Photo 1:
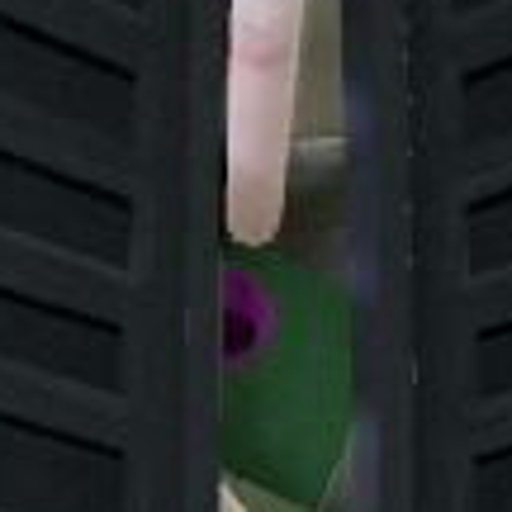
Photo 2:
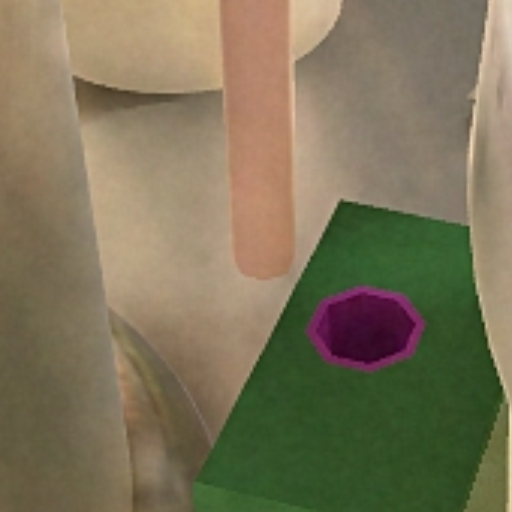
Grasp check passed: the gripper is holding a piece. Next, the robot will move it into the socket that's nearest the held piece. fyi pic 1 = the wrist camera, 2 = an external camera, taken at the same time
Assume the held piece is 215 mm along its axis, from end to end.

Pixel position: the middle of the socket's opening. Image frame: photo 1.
(220, 314)

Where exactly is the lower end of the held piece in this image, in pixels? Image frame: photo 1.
(252, 219)

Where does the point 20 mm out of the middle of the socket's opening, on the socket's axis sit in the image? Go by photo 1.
(219, 285)

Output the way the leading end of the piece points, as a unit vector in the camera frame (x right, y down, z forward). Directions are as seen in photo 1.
[0.04, 0.31, 0.95]

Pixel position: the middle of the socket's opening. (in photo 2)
(365, 327)

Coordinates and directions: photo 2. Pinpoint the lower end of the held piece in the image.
(264, 261)

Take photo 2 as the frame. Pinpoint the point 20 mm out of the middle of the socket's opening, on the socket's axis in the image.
(361, 163)

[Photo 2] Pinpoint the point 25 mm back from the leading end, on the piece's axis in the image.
(256, 33)

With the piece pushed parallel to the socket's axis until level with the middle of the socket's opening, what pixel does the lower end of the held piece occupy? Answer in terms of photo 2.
(268, 309)

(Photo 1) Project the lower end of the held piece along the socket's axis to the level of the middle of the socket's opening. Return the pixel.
(252, 229)

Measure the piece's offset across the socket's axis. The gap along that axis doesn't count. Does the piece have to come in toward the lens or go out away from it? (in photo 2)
in

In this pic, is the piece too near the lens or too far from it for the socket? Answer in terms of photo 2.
Too far

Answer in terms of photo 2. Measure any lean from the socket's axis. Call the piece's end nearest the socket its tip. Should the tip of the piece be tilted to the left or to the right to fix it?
The tip should be tilted to the right.

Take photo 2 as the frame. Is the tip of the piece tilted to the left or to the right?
The tip is tilted to the left.
